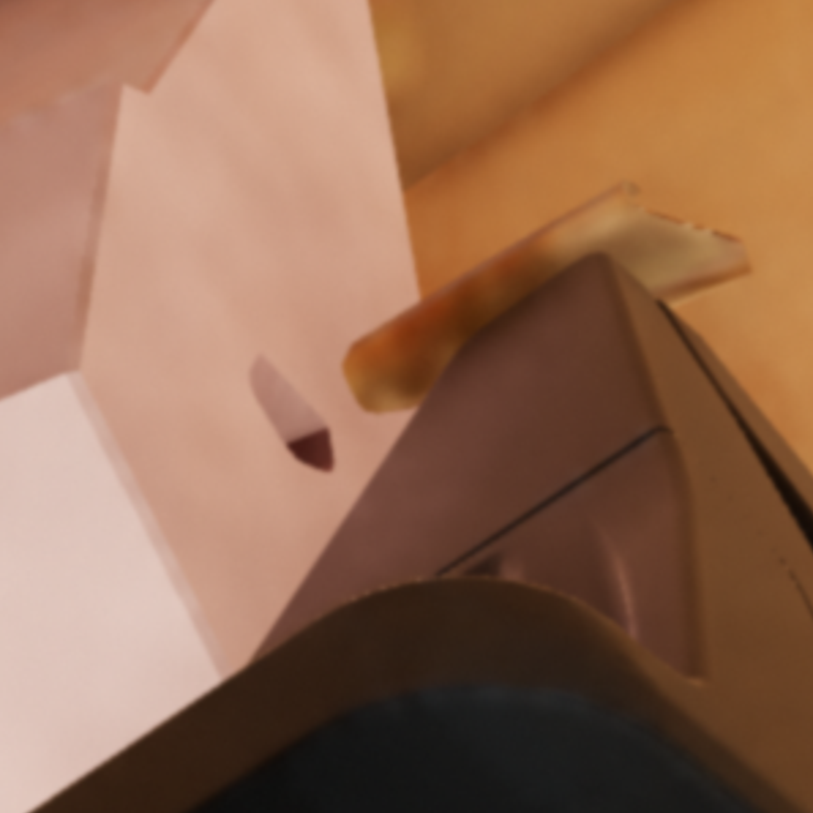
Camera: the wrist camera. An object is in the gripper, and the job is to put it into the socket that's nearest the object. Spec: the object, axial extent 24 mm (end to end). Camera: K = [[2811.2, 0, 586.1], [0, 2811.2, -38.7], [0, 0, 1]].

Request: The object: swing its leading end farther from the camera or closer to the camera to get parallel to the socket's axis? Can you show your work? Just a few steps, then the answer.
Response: Leading end at [352, 381]
20 mm back along its center line: [670, 248]
If it were straight, that would be at [663, 255]
The difference has a component of 10.2 px farther from the camera
At about 5.56 px/mm, that's 10.2 / 5.56 = 1.8 mm
Its back end leans asin(1.8 / 20) = 5° that way, so its leading end points closer to the camera
Answer: Farther
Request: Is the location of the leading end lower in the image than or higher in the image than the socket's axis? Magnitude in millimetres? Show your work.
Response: Leading end at [352, 381], socket at [292, 420]
Gap along the axis ≈ 4.4 mm
Pushed straight in, it lands at [286, 408]
Its miss has a component of 13.2 px up in the image
Scale that way ≈ 17.59 px/mm
Offset = 13.2 / 17.59 = 0.8 mm
Answer: Higher, 0.8 mm
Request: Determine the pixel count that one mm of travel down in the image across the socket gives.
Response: 17.6
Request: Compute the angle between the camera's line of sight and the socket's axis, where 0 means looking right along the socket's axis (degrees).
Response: 64 deg
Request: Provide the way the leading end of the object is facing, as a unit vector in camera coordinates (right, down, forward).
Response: [-0.90, 0.40, 0.20]
